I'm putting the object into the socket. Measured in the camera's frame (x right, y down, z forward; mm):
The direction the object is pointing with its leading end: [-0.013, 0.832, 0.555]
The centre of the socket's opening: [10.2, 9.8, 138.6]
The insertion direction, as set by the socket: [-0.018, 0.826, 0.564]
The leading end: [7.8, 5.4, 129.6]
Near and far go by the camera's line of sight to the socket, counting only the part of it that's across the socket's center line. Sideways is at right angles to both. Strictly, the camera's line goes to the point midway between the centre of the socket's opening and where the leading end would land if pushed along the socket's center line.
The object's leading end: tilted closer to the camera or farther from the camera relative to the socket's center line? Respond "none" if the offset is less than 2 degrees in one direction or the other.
none

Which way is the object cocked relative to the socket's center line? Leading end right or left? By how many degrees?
0 degrees

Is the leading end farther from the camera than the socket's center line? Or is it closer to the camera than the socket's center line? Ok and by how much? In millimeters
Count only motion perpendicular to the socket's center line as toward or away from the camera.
closer, 5.2 mm

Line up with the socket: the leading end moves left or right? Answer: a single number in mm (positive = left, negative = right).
-2.1
